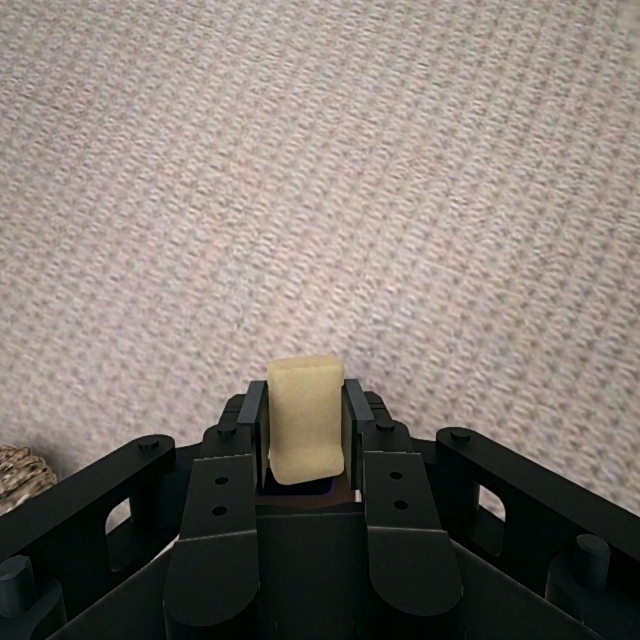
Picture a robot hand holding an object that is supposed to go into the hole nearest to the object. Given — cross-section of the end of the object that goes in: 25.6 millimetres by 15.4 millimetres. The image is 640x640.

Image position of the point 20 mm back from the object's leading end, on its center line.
[306, 420]
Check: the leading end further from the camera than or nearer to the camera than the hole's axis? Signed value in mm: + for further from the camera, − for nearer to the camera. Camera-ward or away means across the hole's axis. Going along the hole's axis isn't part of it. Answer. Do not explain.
4.1
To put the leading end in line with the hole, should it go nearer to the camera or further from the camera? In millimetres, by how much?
nearer, 4.1 mm
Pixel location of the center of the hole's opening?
[293, 480]
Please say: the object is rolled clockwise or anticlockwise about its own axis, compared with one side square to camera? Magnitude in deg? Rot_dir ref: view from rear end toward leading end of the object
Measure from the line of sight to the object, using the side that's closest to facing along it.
anticlockwise, 16 deg
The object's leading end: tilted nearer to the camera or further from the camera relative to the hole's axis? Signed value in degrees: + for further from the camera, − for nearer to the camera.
1
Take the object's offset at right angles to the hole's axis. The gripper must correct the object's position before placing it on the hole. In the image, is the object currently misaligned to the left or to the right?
To the right
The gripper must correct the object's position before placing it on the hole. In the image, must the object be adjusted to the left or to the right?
To the left
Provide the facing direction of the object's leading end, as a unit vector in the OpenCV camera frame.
[0.00, 0.98, 0.22]
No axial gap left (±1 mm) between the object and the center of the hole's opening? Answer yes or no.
yes
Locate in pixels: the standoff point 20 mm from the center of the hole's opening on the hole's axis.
[289, 428]
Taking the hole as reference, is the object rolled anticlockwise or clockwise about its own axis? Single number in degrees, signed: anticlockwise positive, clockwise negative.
23
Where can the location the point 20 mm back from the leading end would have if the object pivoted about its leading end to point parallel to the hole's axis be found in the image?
[303, 419]
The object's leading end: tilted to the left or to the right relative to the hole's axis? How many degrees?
left, 3 deg
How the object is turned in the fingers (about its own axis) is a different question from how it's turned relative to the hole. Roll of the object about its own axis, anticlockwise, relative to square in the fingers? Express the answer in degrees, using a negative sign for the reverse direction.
15
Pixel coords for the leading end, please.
[306, 470]
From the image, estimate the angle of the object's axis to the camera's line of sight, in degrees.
58 deg
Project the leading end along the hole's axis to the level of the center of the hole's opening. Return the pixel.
[307, 472]
